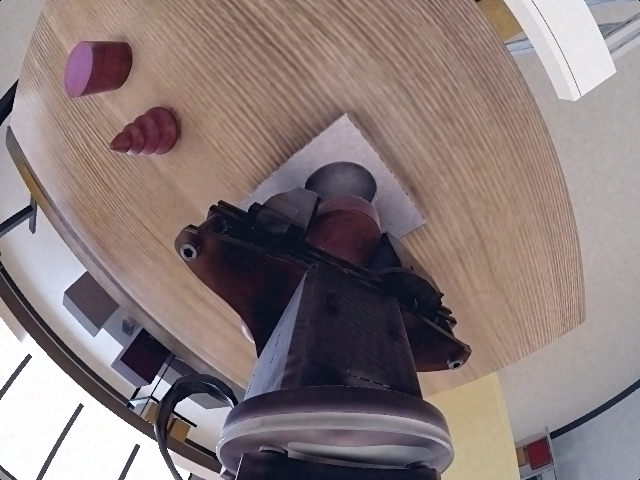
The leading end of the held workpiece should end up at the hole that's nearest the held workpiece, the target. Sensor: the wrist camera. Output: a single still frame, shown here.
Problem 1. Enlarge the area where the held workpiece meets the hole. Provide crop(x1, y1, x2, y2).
crop(250, 110, 450, 310)
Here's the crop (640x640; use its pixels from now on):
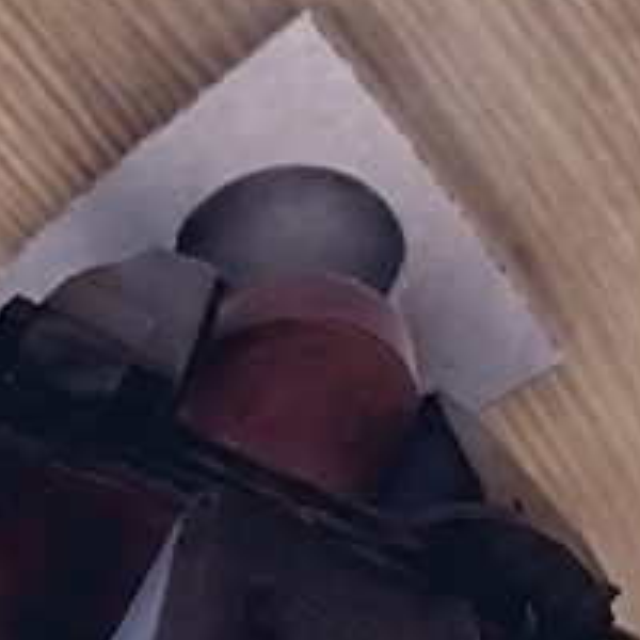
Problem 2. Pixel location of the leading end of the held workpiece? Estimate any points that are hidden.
(293, 375)
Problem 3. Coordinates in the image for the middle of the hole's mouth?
(280, 280)
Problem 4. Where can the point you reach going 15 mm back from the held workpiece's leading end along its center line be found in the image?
(286, 423)
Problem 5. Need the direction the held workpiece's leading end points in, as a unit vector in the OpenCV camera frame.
[0.13, -0.51, 0.85]
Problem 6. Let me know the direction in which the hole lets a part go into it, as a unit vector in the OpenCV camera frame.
[0.15, -0.50, 0.85]
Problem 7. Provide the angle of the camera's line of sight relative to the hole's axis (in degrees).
22°
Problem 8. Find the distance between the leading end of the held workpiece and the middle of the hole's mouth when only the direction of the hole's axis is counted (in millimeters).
6.7 mm
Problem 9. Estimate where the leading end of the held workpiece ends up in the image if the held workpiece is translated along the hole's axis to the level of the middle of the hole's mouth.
(296, 357)
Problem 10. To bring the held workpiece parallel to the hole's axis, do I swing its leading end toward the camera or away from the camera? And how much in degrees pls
0°
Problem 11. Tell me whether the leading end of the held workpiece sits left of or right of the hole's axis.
right
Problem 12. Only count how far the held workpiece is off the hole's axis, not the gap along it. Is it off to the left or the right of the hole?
right
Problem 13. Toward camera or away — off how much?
13.1 mm away from the camera.
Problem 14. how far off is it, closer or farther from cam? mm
farther, 13.1 mm
